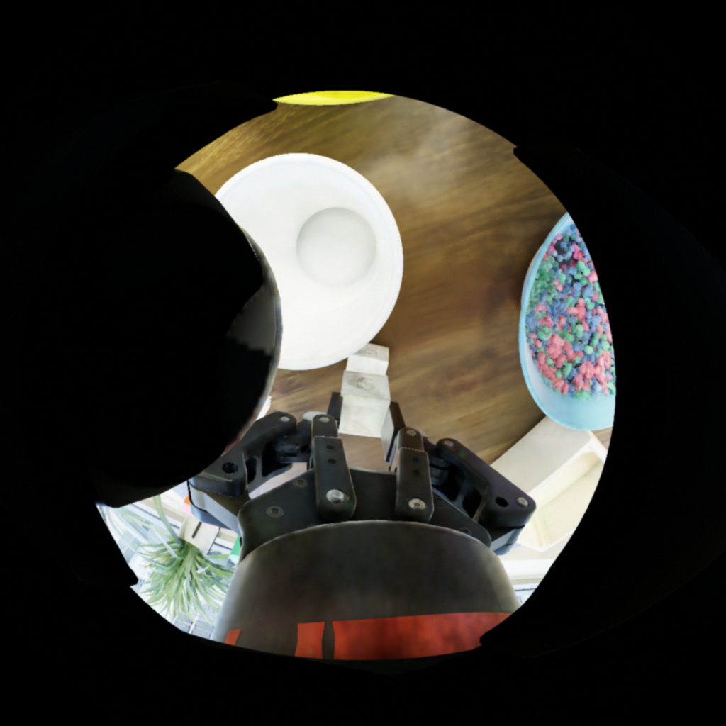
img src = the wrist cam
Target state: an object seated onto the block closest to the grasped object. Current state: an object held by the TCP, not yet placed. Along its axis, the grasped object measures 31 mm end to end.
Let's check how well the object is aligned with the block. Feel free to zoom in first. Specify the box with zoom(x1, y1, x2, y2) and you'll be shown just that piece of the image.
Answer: zoom(320, 330, 420, 430)
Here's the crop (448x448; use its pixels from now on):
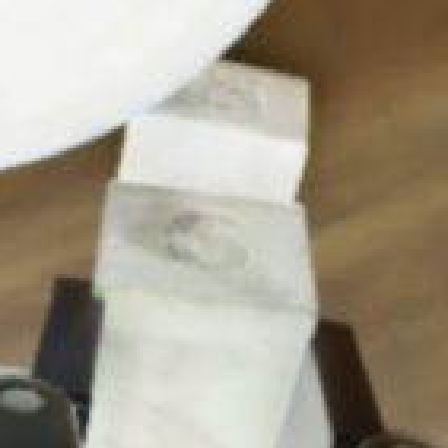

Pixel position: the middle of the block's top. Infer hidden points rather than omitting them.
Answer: (202, 204)

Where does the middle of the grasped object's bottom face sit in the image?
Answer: (193, 273)

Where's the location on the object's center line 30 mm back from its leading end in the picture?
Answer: (189, 385)

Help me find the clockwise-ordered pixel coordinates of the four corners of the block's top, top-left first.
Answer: (129, 106), (310, 145), (270, 296), (100, 260)

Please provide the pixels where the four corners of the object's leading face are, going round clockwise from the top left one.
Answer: (106, 176), (305, 201), (273, 362), (87, 339)

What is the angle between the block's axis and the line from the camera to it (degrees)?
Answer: 28 degrees

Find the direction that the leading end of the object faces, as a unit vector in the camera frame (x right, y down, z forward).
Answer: [0.02, -0.43, 0.90]

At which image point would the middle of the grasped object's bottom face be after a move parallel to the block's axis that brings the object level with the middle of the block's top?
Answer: (202, 218)

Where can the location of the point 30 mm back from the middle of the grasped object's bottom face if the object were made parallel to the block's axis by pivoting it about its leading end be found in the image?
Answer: (173, 385)

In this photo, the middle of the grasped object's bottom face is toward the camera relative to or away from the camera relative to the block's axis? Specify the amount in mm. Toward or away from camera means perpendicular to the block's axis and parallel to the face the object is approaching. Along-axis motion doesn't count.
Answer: Away, 2.6 mm

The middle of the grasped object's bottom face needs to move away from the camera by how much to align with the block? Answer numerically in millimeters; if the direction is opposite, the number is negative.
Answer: -2.6

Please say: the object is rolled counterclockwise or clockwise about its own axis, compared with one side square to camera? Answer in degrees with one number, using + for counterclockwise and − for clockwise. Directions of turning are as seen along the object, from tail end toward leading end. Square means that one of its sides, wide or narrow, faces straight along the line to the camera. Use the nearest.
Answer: -6

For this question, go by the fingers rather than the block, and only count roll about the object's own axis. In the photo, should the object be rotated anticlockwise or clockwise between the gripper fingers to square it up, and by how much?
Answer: It should be rotated 3° clockwise between the fingers.

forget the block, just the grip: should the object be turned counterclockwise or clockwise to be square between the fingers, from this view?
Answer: clockwise

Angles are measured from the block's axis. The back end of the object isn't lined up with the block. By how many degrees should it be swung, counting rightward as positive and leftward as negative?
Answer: -4°

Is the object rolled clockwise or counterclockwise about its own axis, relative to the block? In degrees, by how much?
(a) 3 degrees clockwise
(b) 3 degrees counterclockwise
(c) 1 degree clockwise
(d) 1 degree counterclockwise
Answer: b
